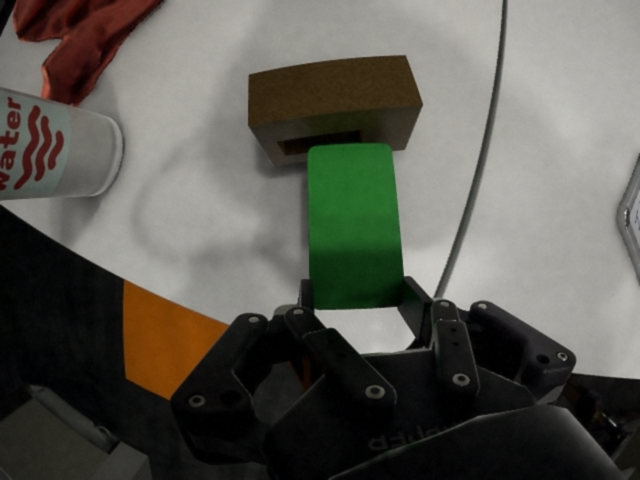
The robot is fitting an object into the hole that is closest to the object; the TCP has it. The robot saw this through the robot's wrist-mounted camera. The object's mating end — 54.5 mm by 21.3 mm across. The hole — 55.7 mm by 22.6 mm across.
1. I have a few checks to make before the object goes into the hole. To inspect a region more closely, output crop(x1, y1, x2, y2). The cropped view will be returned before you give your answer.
crop(190, 70, 480, 360)
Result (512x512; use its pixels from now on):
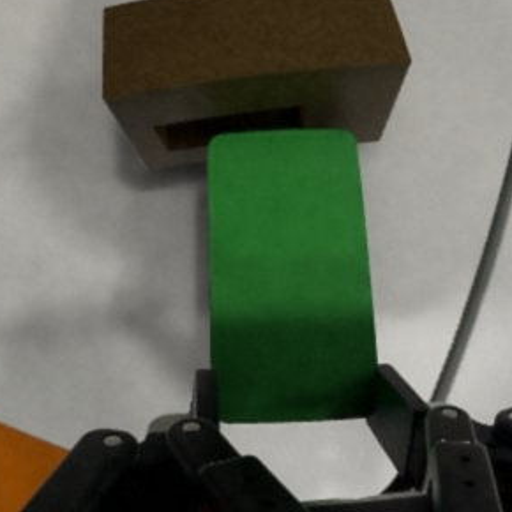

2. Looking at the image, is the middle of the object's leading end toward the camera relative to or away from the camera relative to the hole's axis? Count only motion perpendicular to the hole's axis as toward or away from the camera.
away

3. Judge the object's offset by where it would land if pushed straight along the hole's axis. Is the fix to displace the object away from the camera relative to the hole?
No

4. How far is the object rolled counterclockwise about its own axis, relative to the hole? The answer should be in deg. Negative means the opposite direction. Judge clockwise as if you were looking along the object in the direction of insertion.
0

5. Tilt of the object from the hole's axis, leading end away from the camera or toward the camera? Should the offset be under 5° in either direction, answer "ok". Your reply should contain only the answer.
ok

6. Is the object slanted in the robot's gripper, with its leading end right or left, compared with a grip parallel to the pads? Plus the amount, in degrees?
0°

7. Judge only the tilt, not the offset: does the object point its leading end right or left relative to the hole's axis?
right

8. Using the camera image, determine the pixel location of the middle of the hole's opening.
[232, 129]

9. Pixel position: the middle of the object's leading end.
[281, 142]

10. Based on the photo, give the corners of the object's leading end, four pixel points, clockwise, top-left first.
[214, 133], [348, 127], [342, 152], [220, 158]

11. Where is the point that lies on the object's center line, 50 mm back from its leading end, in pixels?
[289, 268]

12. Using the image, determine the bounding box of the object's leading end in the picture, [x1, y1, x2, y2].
[214, 127, 348, 158]

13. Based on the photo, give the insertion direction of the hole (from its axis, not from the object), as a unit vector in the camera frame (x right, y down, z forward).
[-0.11, -0.98, 0.16]

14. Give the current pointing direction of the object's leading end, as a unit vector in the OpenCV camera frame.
[-0.03, -0.98, 0.18]

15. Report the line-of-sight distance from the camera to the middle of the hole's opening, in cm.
19.4 cm

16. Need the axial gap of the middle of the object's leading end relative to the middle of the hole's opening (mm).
4.9 mm

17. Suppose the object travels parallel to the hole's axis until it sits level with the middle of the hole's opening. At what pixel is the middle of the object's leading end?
[279, 131]

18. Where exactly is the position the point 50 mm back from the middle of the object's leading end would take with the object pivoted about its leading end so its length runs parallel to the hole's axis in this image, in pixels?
[300, 268]
